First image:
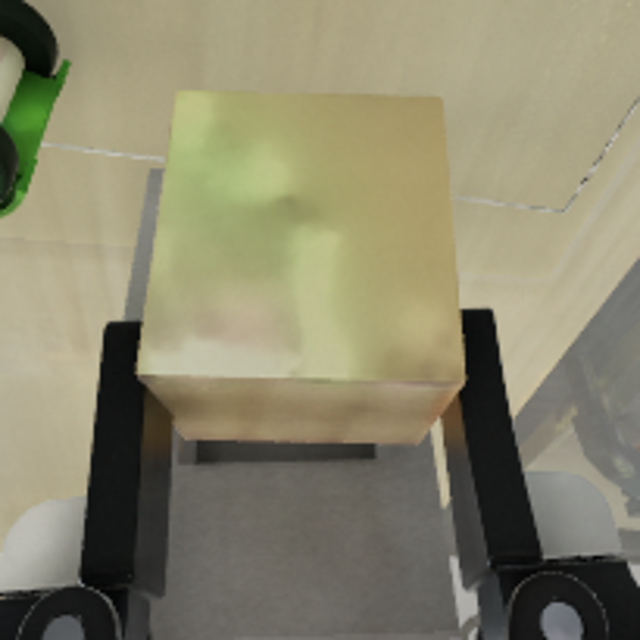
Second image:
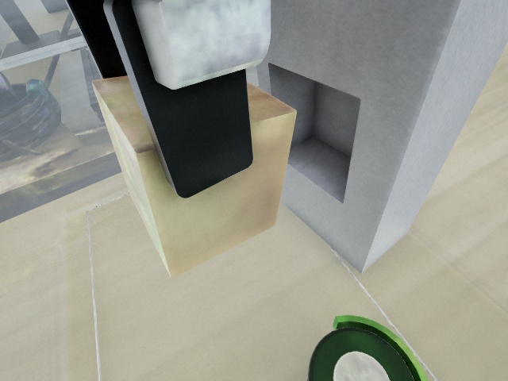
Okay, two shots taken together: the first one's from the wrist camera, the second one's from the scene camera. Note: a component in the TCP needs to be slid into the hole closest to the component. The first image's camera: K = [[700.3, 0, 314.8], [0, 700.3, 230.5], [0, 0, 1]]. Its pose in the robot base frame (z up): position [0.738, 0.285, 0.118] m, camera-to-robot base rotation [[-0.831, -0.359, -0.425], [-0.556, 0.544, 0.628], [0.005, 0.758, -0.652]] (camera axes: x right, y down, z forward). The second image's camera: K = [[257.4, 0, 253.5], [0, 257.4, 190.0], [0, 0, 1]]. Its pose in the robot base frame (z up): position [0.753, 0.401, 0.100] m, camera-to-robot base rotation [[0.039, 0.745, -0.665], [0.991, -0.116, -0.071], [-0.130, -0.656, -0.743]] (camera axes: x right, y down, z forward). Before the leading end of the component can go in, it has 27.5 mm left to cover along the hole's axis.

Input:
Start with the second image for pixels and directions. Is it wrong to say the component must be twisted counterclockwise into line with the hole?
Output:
No
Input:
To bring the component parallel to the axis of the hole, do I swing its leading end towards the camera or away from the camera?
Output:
Towards
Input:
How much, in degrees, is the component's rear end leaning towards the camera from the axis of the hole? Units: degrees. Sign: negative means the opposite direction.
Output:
9.1
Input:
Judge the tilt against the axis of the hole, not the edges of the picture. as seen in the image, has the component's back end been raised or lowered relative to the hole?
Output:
it's been raised.
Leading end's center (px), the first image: (305, 321)
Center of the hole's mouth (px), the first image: (283, 360)
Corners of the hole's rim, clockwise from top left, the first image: (195, 278), (371, 275), (390, 459), (176, 464)
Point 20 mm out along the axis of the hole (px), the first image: (281, 316)
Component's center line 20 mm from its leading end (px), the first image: (305, 284)
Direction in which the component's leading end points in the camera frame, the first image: [-0.01, 0.46, 0.89]
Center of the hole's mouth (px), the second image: (307, 135)
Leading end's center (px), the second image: (248, 146)
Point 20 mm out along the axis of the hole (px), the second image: (272, 156)
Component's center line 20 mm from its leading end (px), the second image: (204, 160)
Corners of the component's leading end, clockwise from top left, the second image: (218, 63), (298, 110), (276, 225), (220, 166)
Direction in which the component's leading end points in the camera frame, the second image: [0.82, -0.34, 0.46]
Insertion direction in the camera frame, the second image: [0.81, -0.50, 0.30]
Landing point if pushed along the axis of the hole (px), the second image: (298, 118)
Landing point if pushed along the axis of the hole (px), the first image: (304, 382)
